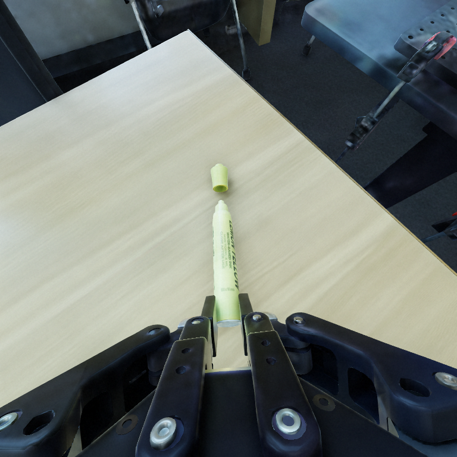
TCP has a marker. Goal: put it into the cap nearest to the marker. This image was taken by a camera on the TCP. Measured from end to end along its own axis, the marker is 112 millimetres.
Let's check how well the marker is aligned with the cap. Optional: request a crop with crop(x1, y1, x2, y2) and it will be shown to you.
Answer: crop(180, 130, 280, 230)
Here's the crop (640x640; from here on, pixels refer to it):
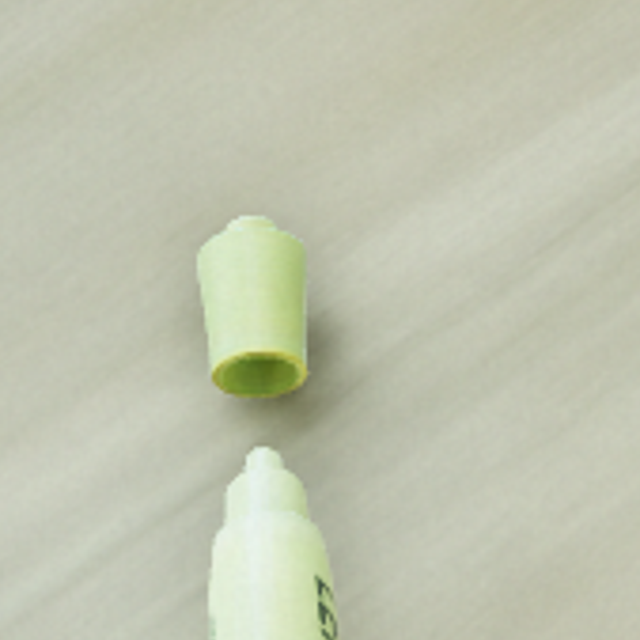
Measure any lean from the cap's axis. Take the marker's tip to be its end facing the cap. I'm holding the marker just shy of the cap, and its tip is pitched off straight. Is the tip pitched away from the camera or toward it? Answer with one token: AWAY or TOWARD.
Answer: AWAY
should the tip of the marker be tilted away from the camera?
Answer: no
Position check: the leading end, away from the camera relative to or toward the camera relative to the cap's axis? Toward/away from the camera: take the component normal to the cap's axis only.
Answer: toward
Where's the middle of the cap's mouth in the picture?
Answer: (259, 376)
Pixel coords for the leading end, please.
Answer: (262, 450)
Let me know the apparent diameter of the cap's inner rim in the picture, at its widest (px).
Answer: 78
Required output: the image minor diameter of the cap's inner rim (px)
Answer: 38
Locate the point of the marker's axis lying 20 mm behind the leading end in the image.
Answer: (269, 550)
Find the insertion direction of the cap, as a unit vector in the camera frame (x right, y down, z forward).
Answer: [-0.07, -0.95, 0.30]
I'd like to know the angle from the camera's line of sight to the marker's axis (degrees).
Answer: 46
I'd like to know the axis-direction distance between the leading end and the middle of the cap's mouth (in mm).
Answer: 17.4
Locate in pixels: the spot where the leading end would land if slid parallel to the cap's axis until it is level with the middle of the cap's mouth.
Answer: (256, 349)
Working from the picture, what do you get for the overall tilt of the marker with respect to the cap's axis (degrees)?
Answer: 19
